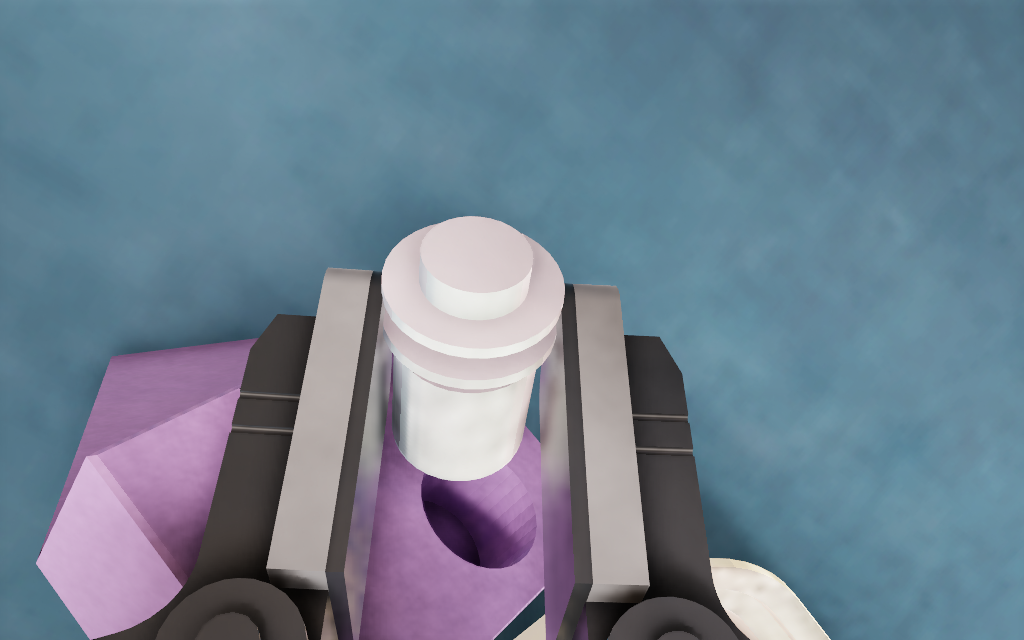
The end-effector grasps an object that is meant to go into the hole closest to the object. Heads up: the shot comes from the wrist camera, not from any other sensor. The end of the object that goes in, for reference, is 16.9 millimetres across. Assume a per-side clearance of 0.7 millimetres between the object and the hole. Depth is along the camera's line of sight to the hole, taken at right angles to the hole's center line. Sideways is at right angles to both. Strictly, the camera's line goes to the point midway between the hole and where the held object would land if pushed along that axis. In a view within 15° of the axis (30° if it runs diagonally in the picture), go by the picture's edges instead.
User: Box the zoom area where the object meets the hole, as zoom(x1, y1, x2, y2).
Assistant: zoom(180, 100, 710, 630)
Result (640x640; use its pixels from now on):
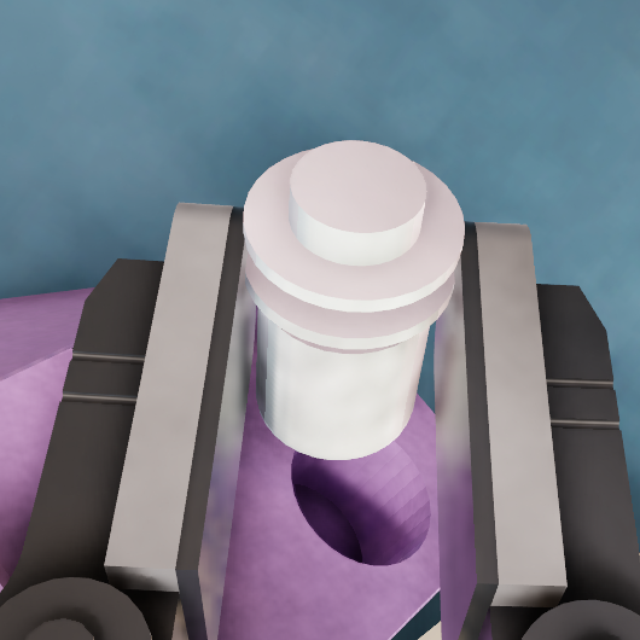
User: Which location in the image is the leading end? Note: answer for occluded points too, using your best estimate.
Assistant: [334, 401]
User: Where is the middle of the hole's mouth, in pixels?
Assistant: [362, 490]
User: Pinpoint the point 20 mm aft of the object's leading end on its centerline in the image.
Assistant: [348, 274]
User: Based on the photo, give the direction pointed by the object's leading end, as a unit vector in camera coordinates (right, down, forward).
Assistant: [-0.11, 0.69, 0.72]
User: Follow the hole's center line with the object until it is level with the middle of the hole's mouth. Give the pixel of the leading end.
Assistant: [292, 446]
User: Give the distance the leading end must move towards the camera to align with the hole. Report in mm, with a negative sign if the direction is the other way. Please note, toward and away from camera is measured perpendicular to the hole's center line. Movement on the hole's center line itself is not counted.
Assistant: -3
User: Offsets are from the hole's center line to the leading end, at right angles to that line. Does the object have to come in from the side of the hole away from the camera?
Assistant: No
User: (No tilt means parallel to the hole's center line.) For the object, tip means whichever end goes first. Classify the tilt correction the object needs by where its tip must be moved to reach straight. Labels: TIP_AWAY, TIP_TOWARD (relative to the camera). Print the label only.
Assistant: TIP_TOWARD
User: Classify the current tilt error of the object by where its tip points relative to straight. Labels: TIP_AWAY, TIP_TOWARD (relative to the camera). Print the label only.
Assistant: TIP_AWAY
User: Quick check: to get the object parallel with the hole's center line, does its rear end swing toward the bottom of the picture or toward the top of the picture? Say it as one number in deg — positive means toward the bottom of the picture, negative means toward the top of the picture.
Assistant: 20.5
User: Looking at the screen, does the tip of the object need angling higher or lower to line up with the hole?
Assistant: Higher
